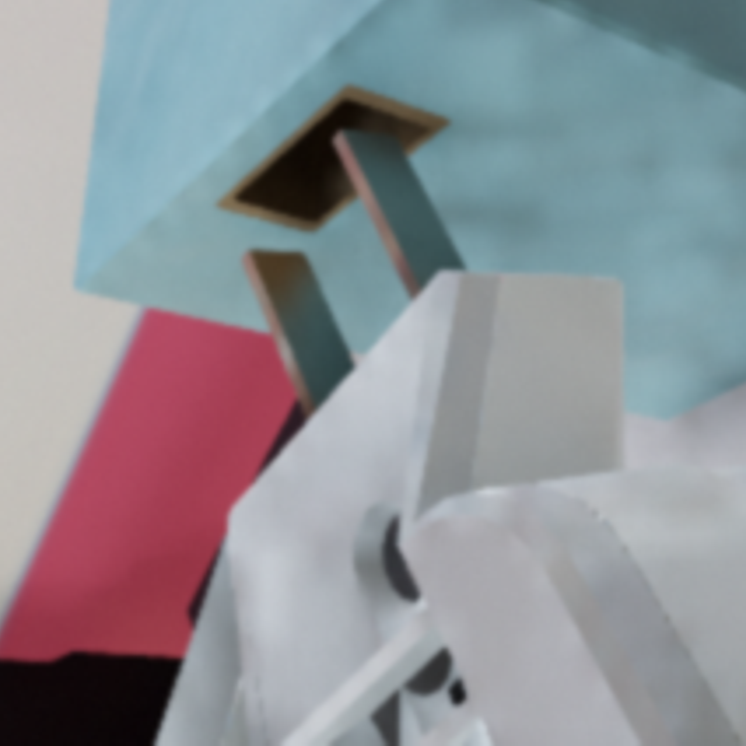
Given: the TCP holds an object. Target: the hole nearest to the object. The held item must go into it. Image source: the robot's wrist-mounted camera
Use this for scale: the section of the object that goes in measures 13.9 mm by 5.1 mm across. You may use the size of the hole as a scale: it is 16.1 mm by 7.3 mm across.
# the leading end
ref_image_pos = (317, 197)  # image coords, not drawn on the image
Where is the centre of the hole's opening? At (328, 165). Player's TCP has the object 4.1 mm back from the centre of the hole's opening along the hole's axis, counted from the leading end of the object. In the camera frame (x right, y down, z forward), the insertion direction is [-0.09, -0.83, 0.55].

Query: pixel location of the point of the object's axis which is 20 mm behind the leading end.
(431, 440)
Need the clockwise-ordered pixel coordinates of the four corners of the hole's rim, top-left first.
(231, 199), (344, 97), (432, 128), (315, 223)
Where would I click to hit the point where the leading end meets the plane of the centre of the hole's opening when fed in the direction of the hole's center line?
(317, 148)
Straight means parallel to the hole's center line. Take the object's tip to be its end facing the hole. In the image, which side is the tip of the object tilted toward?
Left
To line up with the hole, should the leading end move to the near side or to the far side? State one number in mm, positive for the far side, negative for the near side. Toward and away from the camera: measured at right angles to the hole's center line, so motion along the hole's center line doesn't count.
+2
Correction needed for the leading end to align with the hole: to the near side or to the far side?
far side
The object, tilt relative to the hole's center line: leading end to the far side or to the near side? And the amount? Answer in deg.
6° to the far side
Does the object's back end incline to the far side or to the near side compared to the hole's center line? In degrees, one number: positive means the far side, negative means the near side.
-6
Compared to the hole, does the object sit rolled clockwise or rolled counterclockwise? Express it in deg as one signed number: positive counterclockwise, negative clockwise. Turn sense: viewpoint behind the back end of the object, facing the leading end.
-3
